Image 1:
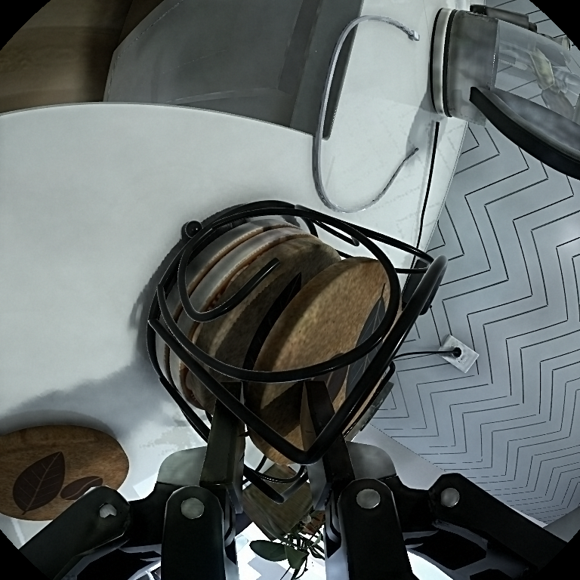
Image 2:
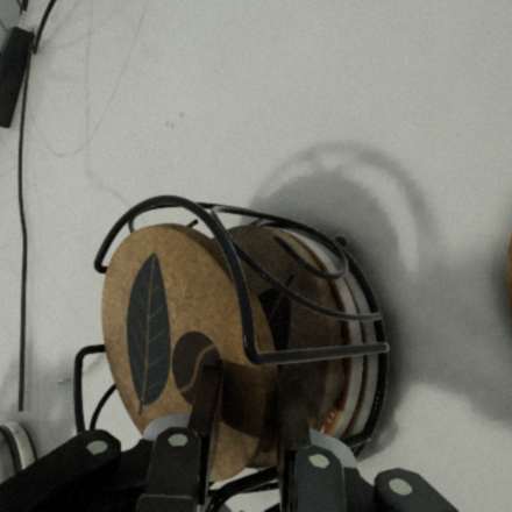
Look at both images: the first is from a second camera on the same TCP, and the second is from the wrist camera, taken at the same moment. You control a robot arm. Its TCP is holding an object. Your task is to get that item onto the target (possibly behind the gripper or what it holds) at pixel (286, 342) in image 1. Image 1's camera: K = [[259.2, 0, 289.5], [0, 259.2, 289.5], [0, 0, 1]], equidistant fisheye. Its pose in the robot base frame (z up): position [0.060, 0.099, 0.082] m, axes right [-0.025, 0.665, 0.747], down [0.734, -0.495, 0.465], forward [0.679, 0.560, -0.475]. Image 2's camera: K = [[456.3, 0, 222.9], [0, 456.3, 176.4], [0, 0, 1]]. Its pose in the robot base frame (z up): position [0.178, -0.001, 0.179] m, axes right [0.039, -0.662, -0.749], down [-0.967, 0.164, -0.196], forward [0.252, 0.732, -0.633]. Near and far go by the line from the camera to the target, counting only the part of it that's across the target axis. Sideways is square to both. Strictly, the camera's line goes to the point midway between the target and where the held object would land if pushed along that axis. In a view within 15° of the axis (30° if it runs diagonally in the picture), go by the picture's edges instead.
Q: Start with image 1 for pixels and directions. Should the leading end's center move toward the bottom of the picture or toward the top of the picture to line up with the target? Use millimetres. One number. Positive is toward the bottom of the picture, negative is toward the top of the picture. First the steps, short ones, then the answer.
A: Leading end at (335, 365), target at (286, 342)
Gap along the axis ≈ 26.1 mm
Pushed straight on, it lands at (291, 335)
Its miss has a component of 9.0 px toward the top of the picture
Scale that way ≈ 2.08 px/mm
Offset = 9.0 / 2.08 = 4.3 mm
Final answer: 4.3
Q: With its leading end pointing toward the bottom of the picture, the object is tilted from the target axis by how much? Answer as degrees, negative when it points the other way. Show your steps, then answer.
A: Leading end at (335, 365)
10 mm back along its center line: (353, 375)
If it were straight, that would be at (353, 378)
The difference has a component of 2.0 px toward the top of the picture
At about 2.32 px/mm, that's 2.0 / 2.32 = 0.9 mm
Its rear end leans asin(0.9 / 10) = 5° that way, so its leading end points toward the bottom of the picture
Final answer: 5
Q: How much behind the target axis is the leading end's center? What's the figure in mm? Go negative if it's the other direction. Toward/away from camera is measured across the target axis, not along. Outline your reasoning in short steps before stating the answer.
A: Image 1: leading end at (335, 365), target at (286, 342)
Image 2: leading end at (183, 342), target at (236, 337)
Let g be the gap along the axis, d the offset away from image 1's camera, and s the offset downward in image 1
s ≈ -4.3 mm
In image 1 it looks 24.2 mm out along the axis: 0.92 g + 0.38 d + 0.01 s = 24.2
In image 2 it looks 1.3 mm across the axis (down is positive): -0.92 d - 0.39 s = 1.3
Solving: g = 26.2 mm, d = 0.4 mm
Final answer: 0.4
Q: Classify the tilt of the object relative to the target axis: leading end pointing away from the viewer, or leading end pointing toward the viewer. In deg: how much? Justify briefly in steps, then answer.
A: If it were straight, the object would be seen about 79° from end-on
It's seen about 64° from end-on
Its rear end leans 79 - 64 = 15° toward the viewer, so its leading end points away from the viewer
Final answer: Away, 15 degrees
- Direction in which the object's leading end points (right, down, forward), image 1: [-0.68, -0.27, 0.68]
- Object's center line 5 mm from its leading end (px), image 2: (173, 347)
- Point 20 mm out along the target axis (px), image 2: (201, 339)
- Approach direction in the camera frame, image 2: [0.75, 0.20, 0.63]
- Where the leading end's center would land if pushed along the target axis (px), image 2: (230, 340)
